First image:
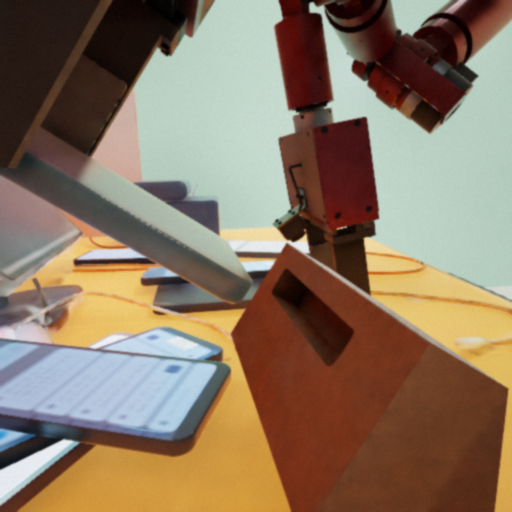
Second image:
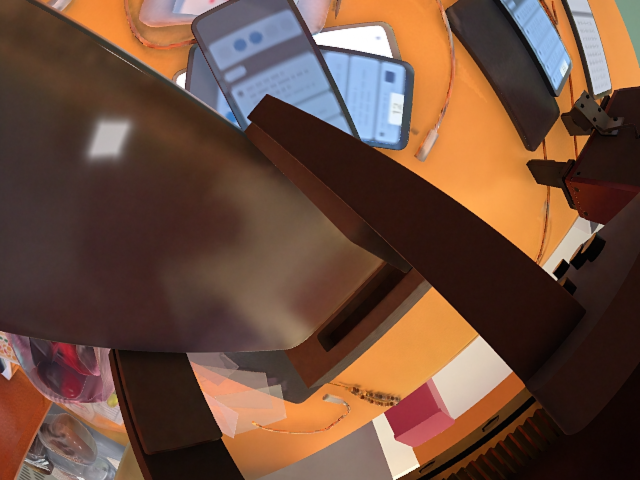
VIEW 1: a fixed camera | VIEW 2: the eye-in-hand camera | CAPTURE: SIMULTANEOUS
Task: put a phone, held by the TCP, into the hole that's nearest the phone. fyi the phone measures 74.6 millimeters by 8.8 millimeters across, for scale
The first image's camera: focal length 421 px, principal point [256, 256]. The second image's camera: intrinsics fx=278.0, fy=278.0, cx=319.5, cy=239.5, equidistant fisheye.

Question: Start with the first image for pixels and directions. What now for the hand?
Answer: It's lined up and straight, so slide it straight in.
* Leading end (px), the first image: [234, 268]
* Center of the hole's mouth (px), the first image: [302, 307]
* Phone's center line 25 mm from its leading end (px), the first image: [174, 233]
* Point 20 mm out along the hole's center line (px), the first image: [260, 283]
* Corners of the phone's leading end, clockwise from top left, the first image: [229, 242], [257, 284], [241, 308], [219, 258]
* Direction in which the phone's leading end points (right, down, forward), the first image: [0.82, 0.50, 0.27]
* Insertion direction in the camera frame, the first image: [0.83, 0.48, 0.27]
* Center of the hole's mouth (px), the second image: [363, 302]
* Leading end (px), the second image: [338, 298]
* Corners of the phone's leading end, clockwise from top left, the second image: [378, 244], [390, 255], [301, 344], [293, 332]
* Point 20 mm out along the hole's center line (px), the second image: [349, 300]
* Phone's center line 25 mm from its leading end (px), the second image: [311, 293]
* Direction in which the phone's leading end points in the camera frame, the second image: [0.52, 0.26, 0.81]
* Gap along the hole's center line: 31.6 mm
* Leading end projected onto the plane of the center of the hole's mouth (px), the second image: [363, 302]
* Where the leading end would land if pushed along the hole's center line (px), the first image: [302, 307]
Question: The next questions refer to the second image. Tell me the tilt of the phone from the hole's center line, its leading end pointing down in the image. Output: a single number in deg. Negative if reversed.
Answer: -1
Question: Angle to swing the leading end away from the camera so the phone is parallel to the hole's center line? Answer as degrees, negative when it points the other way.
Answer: -1
